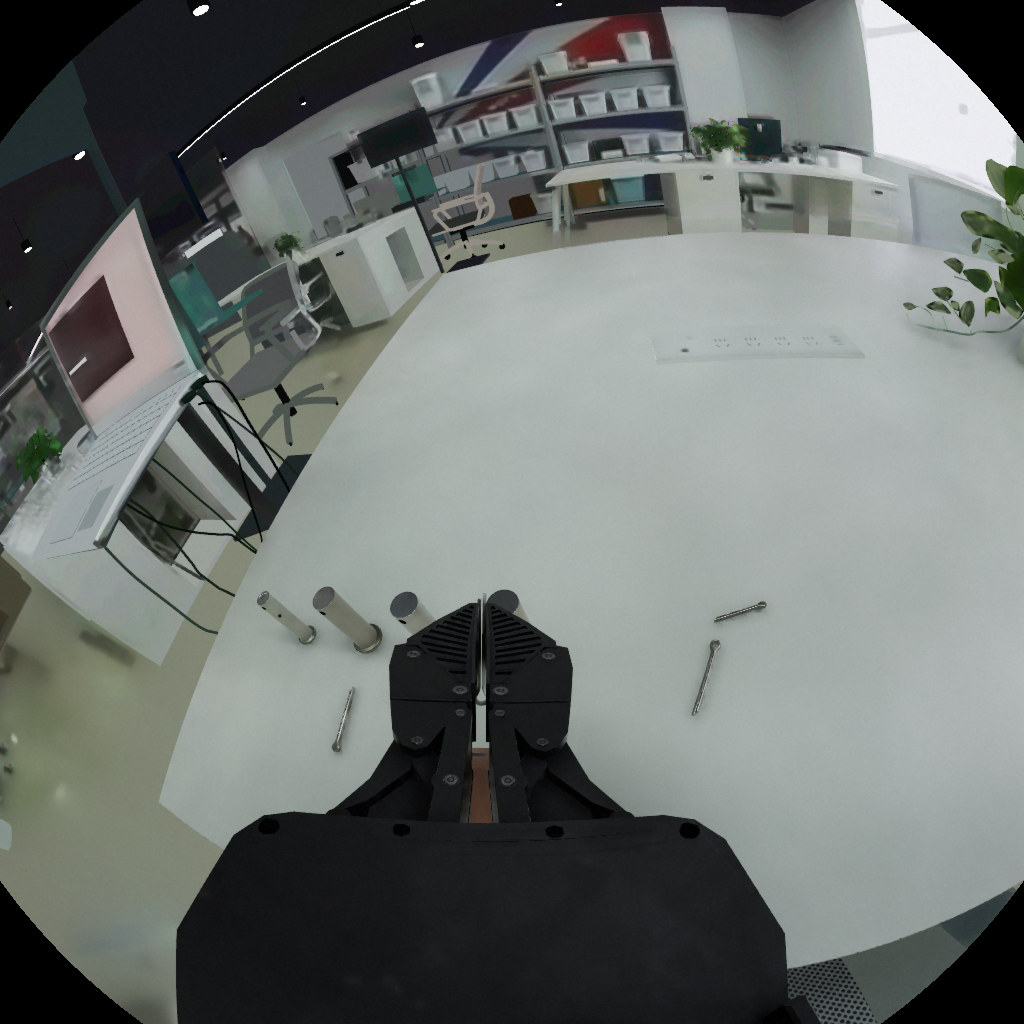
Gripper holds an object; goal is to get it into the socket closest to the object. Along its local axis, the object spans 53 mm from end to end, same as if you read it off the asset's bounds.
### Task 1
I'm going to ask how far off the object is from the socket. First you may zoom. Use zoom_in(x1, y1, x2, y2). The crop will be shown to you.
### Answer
zoom_in(390, 640, 570, 820)
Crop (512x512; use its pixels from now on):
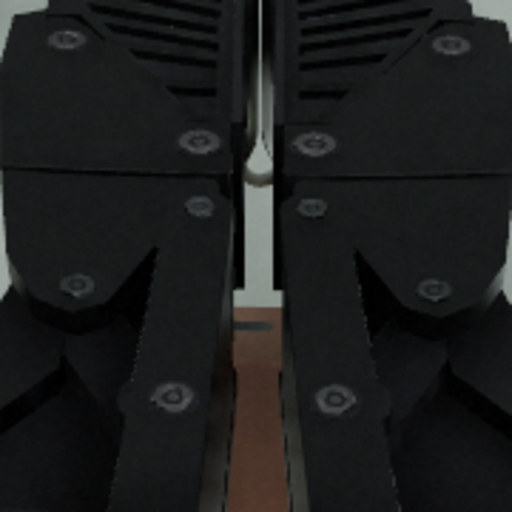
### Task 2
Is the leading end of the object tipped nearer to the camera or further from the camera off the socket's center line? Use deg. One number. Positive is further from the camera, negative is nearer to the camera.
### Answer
3.5
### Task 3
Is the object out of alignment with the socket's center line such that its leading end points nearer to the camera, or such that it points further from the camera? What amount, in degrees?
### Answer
3.5° further
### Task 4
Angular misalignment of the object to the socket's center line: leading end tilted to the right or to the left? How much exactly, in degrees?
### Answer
0.3° right
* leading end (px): (260, 187)
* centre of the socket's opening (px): (242, 326)
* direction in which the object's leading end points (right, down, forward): [-0.01, 0.98, -0.18]
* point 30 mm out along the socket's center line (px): (242, 155)
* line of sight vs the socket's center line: 71.8°
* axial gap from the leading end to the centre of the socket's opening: 24.8 mm
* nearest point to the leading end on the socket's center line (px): (242, 186)
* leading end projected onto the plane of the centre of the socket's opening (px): (259, 327)
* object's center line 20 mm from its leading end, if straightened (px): (260, 68)
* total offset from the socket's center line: 2.9 mm
